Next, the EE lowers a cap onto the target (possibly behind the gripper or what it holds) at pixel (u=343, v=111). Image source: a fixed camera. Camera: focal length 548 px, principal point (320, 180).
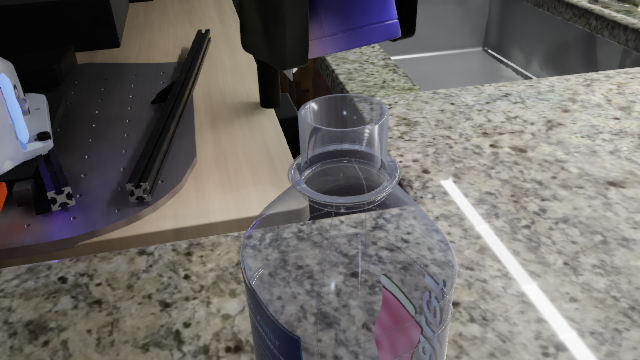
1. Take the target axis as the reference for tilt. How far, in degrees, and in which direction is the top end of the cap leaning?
12° to the left
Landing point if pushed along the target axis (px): (343, 110)
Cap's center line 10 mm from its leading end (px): (334, 10)
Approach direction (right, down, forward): [0.03, 0.85, 0.52]
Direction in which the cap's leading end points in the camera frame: [0.22, 0.95, 0.24]
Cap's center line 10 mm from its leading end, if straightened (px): (342, 11)
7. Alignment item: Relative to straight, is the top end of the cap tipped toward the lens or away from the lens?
The top end is tipped 17° away from the lens.
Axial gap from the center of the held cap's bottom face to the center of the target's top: 17.4 mm
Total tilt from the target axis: 20°
